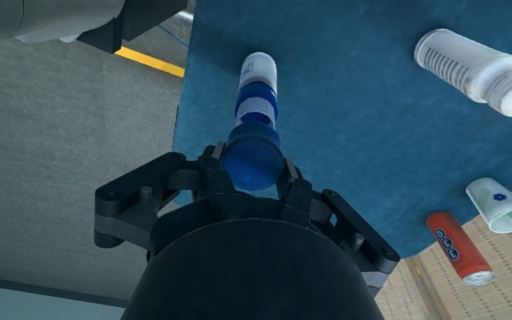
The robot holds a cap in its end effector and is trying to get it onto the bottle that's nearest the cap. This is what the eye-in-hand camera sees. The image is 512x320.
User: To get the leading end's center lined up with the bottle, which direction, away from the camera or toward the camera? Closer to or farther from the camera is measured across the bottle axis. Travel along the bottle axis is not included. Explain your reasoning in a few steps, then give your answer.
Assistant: Leading end at (253,146), bottle at (255,128)
Gap along the axis ≈ 33.7 mm
Pushed straight on, it lands at (255,125)
Its miss has a component of 2.7 px toward the camera
Scale that way ≈ 0.88 px/mm
Offset = 2.7 / 0.88 = 3.1 mm
Final answer: away
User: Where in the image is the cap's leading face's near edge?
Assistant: (255,121)
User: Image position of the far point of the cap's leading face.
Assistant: (252,168)
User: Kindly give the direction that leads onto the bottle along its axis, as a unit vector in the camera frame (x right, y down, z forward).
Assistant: [0.03, -0.63, 0.77]
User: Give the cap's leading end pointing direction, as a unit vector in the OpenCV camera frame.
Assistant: [0.03, -0.54, 0.84]
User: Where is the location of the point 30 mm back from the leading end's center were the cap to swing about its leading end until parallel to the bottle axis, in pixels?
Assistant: (252,169)
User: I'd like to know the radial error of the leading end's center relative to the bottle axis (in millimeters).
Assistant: 3.1 mm
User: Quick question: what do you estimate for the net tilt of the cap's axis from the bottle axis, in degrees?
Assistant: 6°
